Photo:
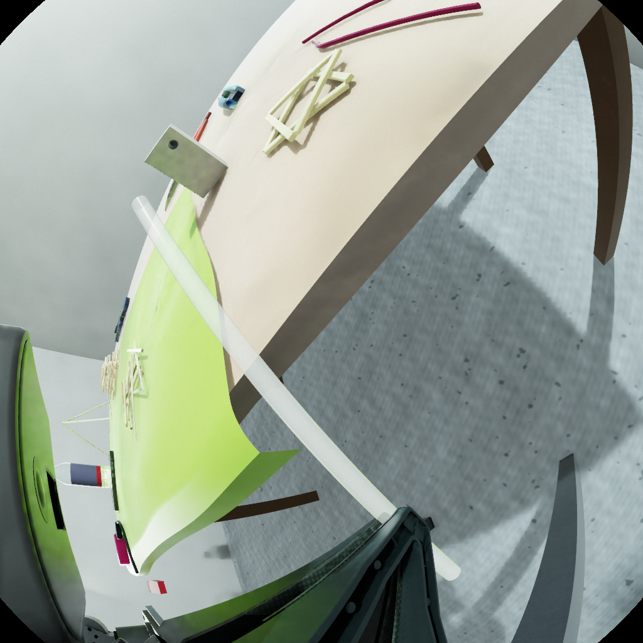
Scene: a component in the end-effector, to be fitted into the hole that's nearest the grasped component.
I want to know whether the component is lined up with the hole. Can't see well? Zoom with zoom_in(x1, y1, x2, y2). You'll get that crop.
zoom_in(60, 110, 220, 270)
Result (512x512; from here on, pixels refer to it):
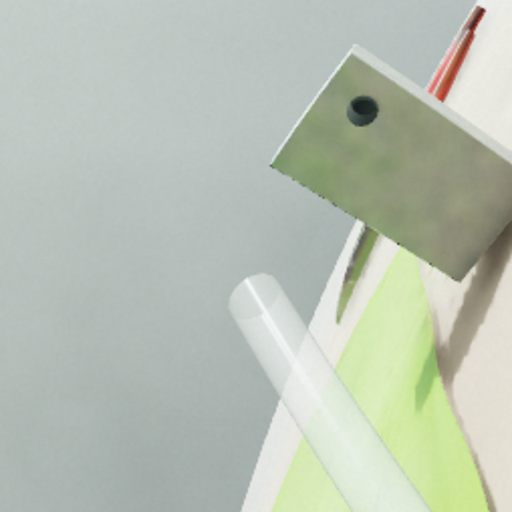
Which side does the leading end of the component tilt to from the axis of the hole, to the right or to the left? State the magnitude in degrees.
Left, 21 deg
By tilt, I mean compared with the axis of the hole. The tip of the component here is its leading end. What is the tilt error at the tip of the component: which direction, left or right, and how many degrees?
Left, 21°
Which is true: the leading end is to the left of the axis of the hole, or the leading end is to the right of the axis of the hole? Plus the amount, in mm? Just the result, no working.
Left, 9 mm
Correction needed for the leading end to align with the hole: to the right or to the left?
Right
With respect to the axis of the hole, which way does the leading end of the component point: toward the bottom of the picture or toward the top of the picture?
Up
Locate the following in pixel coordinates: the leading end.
(253, 296)
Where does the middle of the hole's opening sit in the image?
(362, 111)
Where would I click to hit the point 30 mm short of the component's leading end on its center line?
(347, 446)
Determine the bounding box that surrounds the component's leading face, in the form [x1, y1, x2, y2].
[228, 273, 278, 319]
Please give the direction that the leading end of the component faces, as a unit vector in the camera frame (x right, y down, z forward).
[-0.65, -0.76, 0.10]
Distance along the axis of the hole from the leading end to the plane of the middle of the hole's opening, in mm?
Hard to tell from nearly end-on: roughly 109 to 135 mm. A side view would help.
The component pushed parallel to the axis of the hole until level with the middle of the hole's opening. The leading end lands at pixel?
(327, 120)
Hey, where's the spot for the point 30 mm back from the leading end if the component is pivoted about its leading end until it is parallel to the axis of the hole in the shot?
(218, 400)
